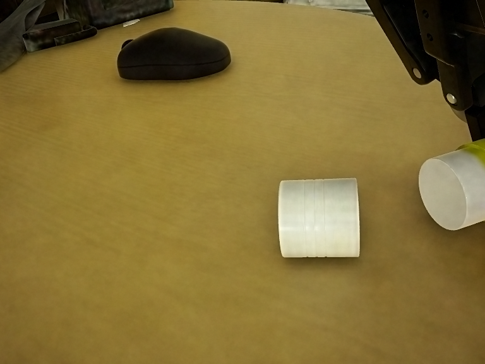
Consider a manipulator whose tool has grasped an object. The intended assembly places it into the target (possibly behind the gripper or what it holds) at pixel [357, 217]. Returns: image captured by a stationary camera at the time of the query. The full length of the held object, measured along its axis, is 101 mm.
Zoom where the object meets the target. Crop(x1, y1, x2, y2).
crop(265, 60, 485, 280)
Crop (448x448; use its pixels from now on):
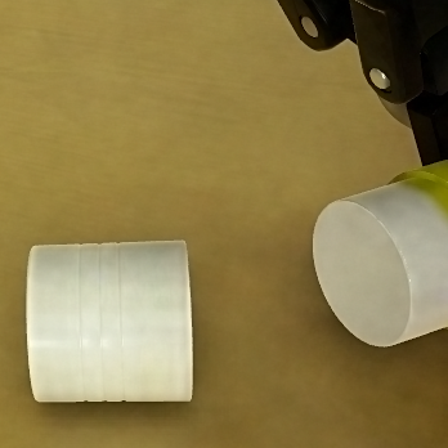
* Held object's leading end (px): (358, 274)
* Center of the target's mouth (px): (187, 320)
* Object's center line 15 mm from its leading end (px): (430, 250)
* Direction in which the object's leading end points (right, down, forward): [-0.94, 0.27, -0.21]
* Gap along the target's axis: 29.0 mm
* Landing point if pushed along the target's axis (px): (187, 278)
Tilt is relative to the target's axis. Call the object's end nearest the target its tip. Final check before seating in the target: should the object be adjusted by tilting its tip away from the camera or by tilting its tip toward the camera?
It should be adjusted by tilting its tip 22° away from the camera.
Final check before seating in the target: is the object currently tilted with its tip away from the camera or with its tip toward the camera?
It is tilted with its tip 22° toward the camera.
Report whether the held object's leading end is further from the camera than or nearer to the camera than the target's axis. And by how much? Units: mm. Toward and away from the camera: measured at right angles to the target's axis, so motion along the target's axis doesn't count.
Unclear from this view: probably between 18.0 mm nearer and 1.0 mm further. A closer look or another angle would help.
